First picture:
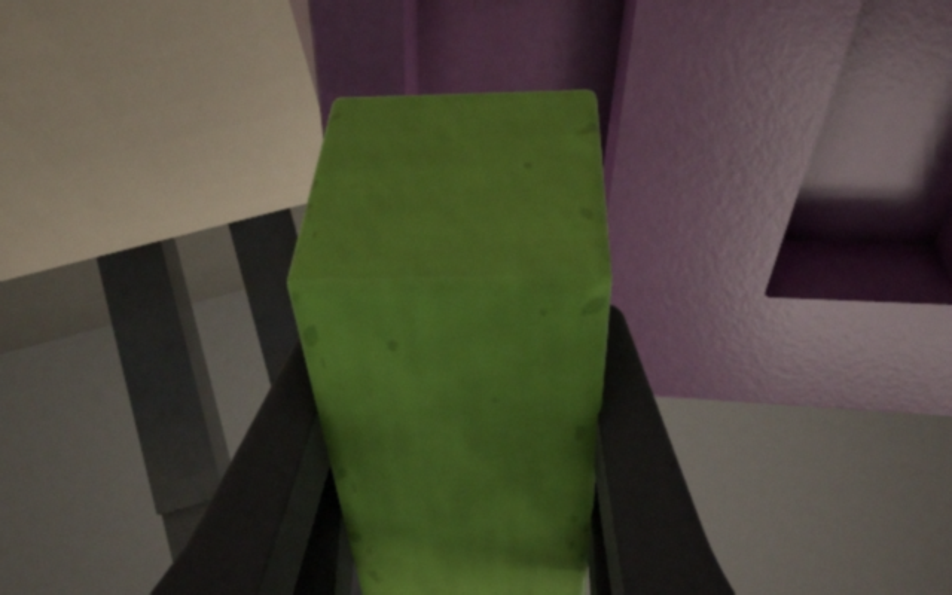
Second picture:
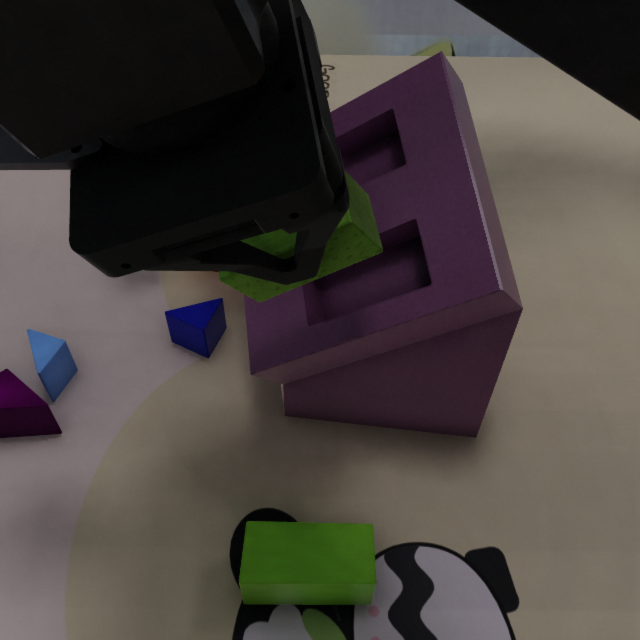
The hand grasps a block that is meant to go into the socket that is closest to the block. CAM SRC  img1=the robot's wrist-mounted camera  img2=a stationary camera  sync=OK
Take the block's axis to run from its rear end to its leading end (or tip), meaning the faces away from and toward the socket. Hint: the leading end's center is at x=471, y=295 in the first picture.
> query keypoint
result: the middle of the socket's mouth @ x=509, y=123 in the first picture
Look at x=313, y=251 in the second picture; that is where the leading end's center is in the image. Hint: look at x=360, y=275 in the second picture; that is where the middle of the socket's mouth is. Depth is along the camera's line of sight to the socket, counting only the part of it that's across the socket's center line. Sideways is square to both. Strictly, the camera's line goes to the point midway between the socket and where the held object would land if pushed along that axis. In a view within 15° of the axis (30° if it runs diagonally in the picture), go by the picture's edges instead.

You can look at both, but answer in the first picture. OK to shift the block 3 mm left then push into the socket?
Not yet. That move goes the wrong way. Tilt the block's rear end 2° left and 3° towards the camera, pivoting on its leading end. Twist it 3° clockwise, as seen from its rear end. Shift the block 3 mm right. Then slide it straight in.
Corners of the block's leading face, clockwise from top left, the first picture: x=321, y=89, x=597, y=85, x=577, y=438, x=387, y=437
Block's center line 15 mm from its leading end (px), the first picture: x=466, y=389
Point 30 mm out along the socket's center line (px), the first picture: x=499, y=244
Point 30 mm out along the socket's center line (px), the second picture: x=326, y=253
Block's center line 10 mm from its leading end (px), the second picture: x=300, y=242
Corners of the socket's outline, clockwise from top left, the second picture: x=299, y=267, x=417, y=217, x=431, y=284, x=307, y=329
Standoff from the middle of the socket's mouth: 41 mm
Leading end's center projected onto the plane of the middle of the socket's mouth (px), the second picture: x=361, y=280
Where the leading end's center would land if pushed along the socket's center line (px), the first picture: x=491, y=120

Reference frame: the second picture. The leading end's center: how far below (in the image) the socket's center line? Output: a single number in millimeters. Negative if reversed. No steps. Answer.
2

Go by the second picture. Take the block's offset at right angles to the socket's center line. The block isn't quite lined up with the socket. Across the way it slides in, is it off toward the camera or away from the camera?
toward

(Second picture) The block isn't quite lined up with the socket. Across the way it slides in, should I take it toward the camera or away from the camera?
away
